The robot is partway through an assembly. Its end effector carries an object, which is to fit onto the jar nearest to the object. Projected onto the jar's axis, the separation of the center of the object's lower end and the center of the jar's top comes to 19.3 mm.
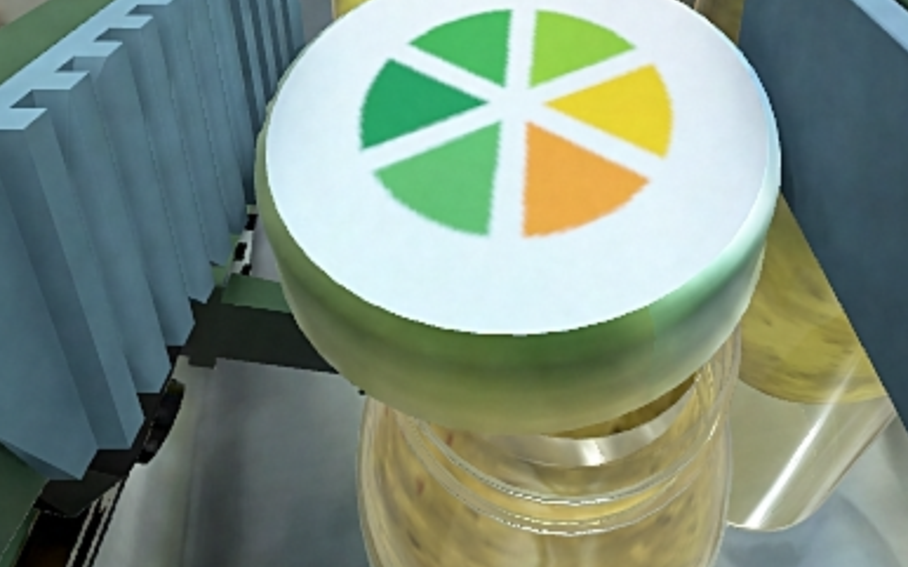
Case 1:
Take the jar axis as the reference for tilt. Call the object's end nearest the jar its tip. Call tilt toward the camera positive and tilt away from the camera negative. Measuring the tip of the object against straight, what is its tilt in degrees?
-3°
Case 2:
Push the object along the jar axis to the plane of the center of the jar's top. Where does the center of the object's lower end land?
[512, 283]
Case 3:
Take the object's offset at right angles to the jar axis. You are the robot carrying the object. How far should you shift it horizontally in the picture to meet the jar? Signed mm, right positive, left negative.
+7 mm
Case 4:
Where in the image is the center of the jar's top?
[567, 277]
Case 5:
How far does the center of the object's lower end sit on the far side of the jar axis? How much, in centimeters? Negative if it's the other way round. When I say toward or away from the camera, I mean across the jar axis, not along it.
-0.2
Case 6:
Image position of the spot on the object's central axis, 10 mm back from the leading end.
[517, 120]
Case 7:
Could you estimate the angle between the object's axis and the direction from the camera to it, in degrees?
38 degrees
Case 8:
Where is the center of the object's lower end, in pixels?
[519, 183]
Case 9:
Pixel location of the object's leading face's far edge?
[543, 31]
